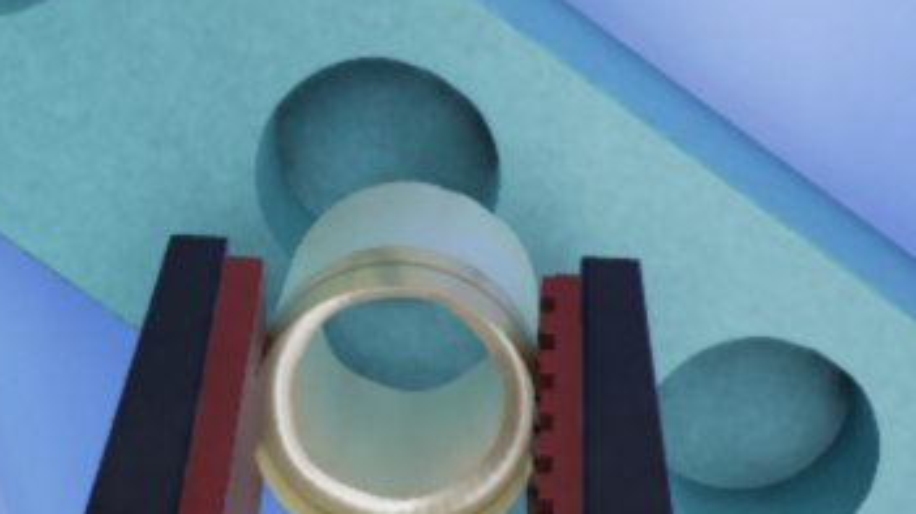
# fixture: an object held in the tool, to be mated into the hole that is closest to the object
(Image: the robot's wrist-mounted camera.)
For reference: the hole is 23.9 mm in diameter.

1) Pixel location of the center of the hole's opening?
(376, 177)
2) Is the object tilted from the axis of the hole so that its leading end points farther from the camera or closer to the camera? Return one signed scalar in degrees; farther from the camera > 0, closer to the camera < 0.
-1
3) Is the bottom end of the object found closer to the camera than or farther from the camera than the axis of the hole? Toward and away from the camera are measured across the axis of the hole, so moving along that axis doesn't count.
Farther
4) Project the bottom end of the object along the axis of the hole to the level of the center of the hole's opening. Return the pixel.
(417, 264)
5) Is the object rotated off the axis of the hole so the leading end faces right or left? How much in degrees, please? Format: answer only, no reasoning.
0 degrees
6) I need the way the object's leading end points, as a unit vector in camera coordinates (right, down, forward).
[0.07, -0.28, 0.96]
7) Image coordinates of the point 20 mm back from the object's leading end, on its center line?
(400, 378)
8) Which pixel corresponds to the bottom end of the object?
(411, 300)
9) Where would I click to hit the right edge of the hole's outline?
(497, 201)
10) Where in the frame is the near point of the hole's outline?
(400, 59)
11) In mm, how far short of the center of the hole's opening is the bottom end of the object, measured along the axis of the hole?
11 mm
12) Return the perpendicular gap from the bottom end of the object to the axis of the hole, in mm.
10
